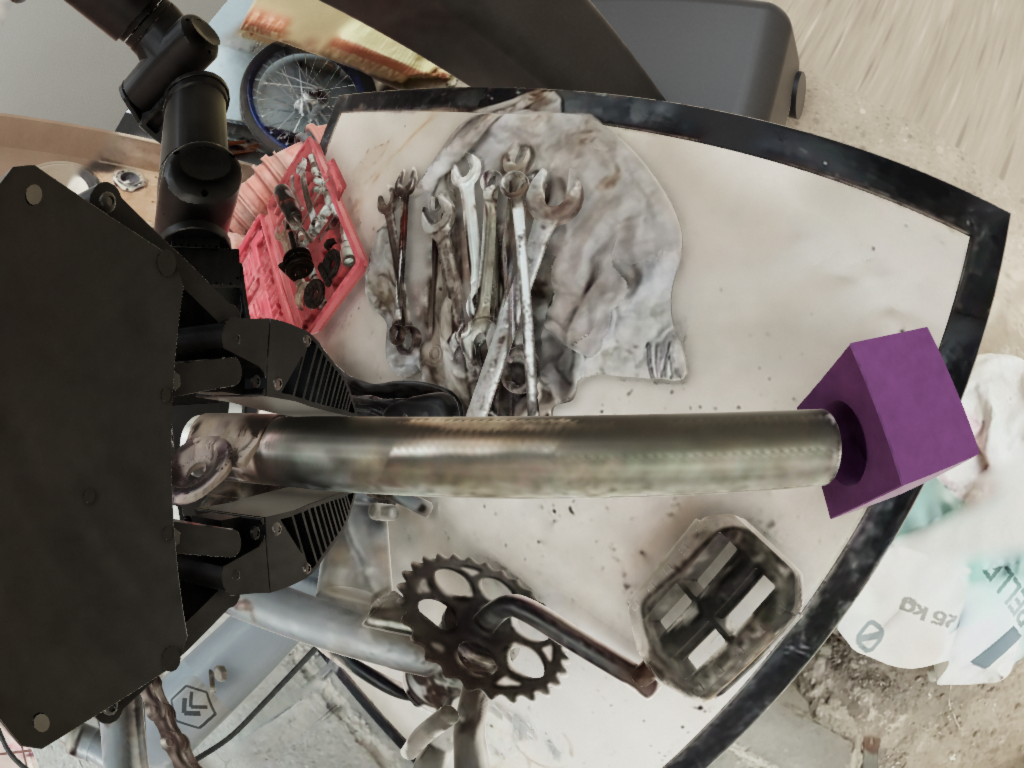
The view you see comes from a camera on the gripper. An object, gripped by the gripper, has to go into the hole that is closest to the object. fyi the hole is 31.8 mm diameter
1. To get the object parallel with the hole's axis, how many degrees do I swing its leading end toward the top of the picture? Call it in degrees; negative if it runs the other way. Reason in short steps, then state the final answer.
Leading end at (822, 447)
50 mm back along its center line: (695, 454)
If it were straight, that would be at (697, 478)
The difference has a component of 24.1 px toward the top of the picture
At about 2.96 px/mm, that's 24.1 / 2.96 = 8.1 mm
Its tail end leans asin(8.1 / 50) = 9° that way, so its leading end points toward the bottom of the picture
Answer: 9

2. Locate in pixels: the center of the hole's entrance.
(842, 443)

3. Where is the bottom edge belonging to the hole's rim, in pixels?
(850, 486)

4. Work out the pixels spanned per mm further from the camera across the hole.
1.4

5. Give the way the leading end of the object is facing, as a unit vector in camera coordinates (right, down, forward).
[0.99, -0.02, -0.12]

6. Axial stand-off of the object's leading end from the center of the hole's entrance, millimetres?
7.8 mm

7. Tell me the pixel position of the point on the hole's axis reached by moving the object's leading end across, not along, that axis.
(825, 448)

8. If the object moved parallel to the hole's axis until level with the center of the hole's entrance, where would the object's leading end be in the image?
(839, 442)
